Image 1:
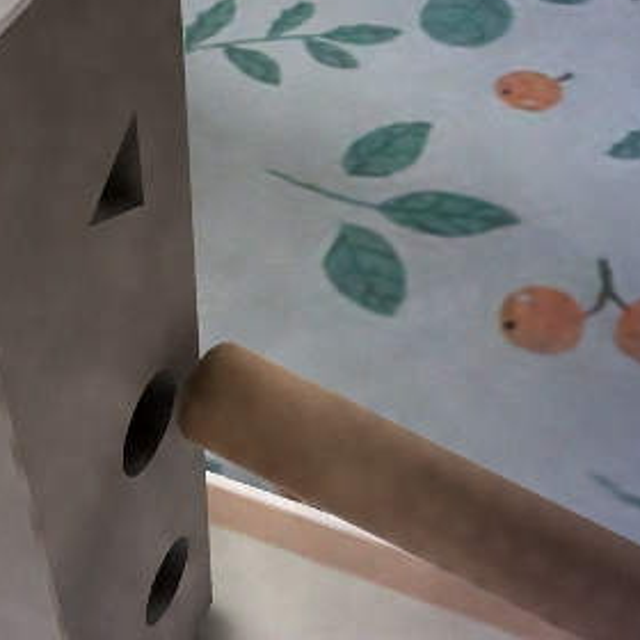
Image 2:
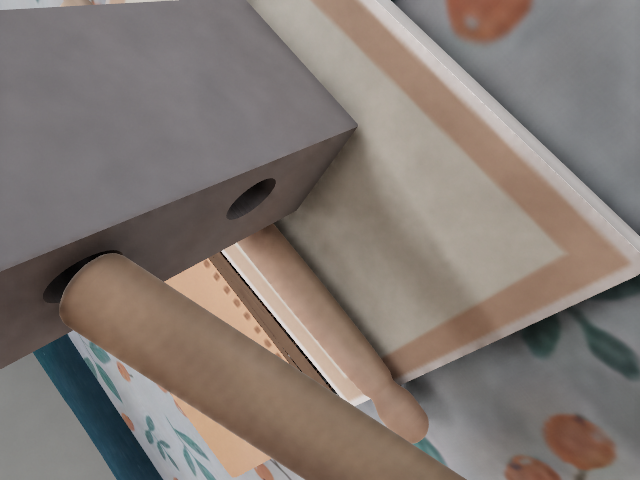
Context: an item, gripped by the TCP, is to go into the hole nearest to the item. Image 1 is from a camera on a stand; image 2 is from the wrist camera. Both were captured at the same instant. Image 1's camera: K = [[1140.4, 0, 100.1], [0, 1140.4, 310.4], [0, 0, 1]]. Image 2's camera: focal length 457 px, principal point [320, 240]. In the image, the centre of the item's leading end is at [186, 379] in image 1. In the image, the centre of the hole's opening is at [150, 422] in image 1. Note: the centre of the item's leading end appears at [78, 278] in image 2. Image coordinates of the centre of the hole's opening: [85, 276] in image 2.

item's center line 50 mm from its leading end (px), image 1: [488, 531]
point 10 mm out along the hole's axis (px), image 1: [209, 445]
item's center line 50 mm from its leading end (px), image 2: [291, 416]
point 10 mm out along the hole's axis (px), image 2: [111, 313]
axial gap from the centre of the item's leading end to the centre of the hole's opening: 3 mm
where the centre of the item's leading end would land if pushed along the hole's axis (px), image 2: [70, 267]
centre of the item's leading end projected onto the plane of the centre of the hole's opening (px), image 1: [170, 373]
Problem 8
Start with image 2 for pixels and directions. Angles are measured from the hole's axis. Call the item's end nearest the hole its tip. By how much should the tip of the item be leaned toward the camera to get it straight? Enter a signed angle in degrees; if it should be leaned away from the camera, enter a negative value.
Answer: -2°
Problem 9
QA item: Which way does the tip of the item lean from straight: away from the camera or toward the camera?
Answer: The tip leans 2° toward the camera.
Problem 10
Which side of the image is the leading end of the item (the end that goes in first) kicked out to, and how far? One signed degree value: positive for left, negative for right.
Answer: 19°
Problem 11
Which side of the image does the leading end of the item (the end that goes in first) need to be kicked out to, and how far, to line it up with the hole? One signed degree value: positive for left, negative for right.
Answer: -19°
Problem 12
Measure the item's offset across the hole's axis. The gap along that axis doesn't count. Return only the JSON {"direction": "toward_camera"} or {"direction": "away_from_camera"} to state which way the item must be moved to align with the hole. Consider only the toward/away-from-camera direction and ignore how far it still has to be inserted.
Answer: {"direction": "away_from_camera"}
